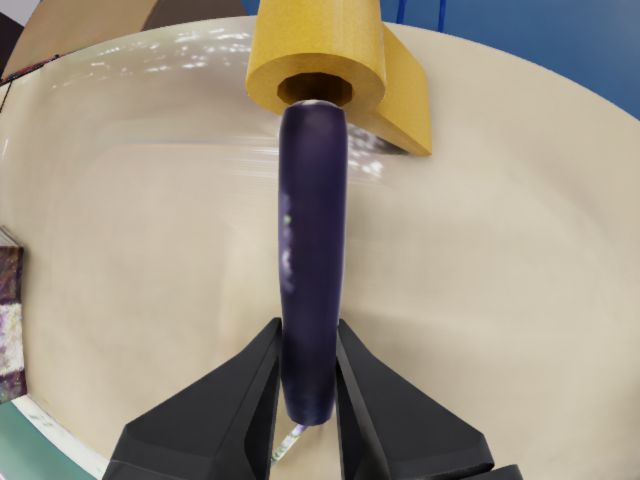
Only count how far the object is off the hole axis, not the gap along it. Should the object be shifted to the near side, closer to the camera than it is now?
Yes

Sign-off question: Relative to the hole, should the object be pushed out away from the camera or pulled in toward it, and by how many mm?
In toward the camera, 3.9 mm

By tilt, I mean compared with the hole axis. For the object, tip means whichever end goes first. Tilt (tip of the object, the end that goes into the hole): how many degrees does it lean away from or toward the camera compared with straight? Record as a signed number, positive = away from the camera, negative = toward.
-13°

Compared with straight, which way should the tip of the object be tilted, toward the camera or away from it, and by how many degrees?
Away from the camera, 13°

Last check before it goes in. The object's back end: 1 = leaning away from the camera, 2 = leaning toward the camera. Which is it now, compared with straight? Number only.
1
